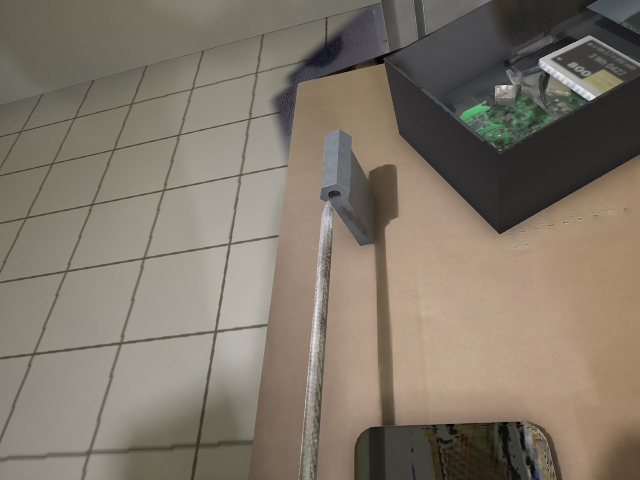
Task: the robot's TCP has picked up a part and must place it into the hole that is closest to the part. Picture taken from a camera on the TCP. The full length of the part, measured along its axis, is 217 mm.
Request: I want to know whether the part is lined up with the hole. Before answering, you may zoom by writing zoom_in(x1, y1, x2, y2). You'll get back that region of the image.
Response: zoom_in(260, 170, 360, 270)
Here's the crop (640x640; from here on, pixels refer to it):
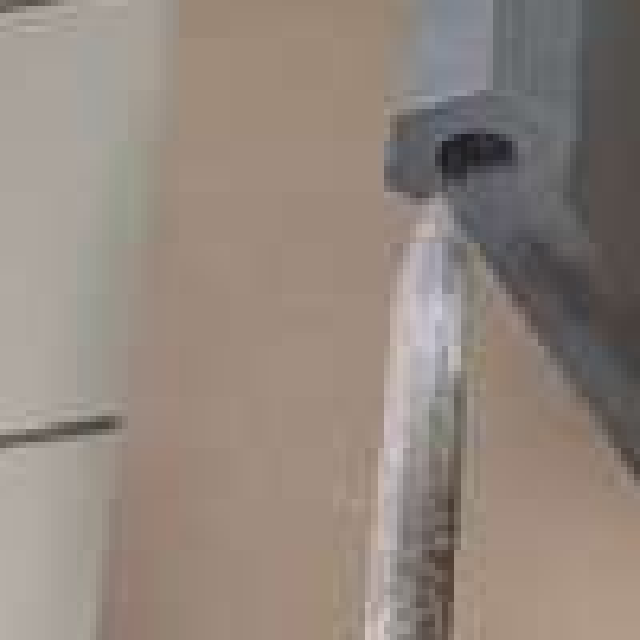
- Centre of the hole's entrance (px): (478, 159)
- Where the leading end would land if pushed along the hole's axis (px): (443, 159)
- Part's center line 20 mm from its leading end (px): (425, 416)
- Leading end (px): (440, 205)
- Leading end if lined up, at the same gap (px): (475, 205)
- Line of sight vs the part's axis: 46°
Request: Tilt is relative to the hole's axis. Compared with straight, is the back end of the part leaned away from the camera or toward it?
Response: Toward the camera
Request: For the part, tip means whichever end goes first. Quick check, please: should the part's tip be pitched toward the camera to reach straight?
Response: Yes
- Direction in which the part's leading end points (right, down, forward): [0.06, -0.77, 0.64]
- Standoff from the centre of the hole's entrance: 4.4 mm
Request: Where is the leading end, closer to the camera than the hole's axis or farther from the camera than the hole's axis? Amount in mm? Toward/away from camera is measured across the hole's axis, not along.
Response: 0.2 mm farther
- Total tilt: 3°
